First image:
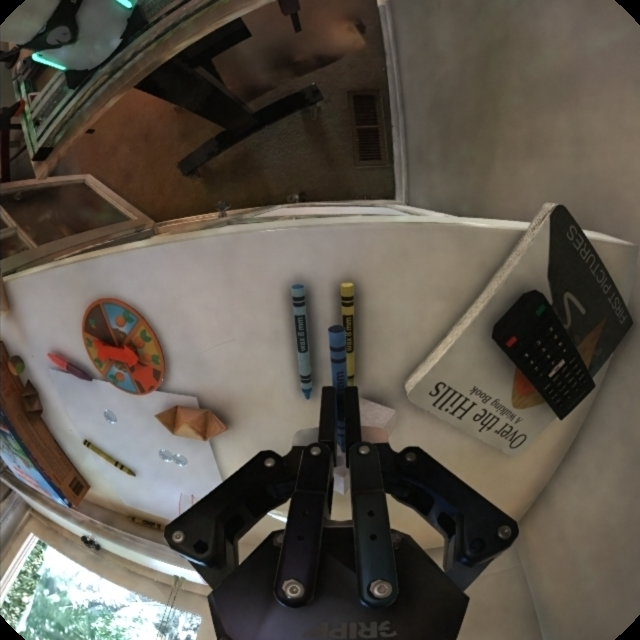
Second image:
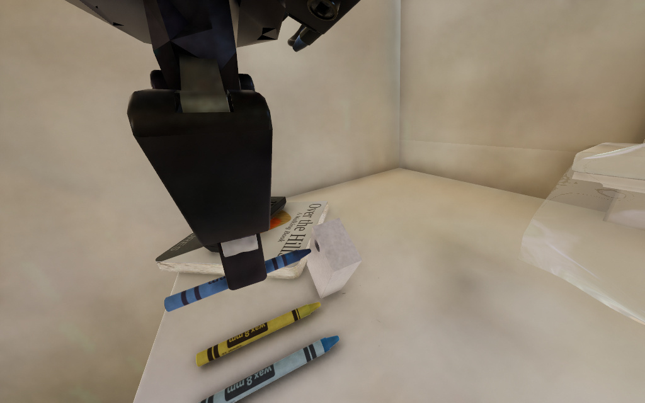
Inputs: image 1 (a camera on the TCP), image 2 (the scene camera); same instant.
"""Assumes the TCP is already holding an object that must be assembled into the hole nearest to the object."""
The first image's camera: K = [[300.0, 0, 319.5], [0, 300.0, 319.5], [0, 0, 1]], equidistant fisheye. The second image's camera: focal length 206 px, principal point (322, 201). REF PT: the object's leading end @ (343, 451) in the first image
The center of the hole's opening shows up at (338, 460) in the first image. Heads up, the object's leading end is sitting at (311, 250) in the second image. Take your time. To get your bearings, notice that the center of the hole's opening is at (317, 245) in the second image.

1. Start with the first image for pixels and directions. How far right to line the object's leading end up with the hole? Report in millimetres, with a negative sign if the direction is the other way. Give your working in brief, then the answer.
Leading end at (343, 451), hole at (338, 460)
Gap along the axis ≈ 3.7 mm
Pushed straight in, it lands at (343, 455)
Its miss has a component of 6.0 px right
Scale that way ≈ 1.6 px/mm
Offset = 6.0 / 1.6 = 3.8 mm
=> -3.8
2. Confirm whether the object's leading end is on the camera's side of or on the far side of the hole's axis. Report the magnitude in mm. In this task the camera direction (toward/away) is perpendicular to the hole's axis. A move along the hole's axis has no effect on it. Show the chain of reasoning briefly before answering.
The first image: leading end at (343, 451), hole at (338, 460)
The second image: leading end at (311, 250), hole at (317, 245)
Let g be the gap along the axis, d the offset away from the first image's camera, and s the offset to the right in the first image
s ≈ 3.8 mm
In the first image it looks 5.6 mm out along the axis: 0.63 g + 0.78 d - 0.01 s = 5.6
In the second image it looks 5.0 mm out along the axis: 0.97 g + 0.13 d + 0.2 s = 5.0
Solving: g = 3.8 mm, d = 4.1 mm
=> Far side, 4.1 mm
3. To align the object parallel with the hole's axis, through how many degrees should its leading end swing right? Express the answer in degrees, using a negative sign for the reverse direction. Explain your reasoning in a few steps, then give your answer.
Leading end at (343, 451)
50 mm back along its center line: (340, 390)
If it were straight, that would be at (342, 389)
The difference has a component of 2.0 px left
At about 1.91 px/mm, that's 2.0 / 1.91 = 1.0 mm
Its back end leans asin(1.0 / 50) = 1° that way, so its leading end points right
=> -1
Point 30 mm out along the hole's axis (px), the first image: (336, 427)
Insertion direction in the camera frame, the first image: [0.06, 0.91, 0.41]
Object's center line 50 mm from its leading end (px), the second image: (235, 278)
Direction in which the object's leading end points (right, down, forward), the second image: [0.90, -0.27, 0.34]
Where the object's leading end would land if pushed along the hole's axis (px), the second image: (315, 248)
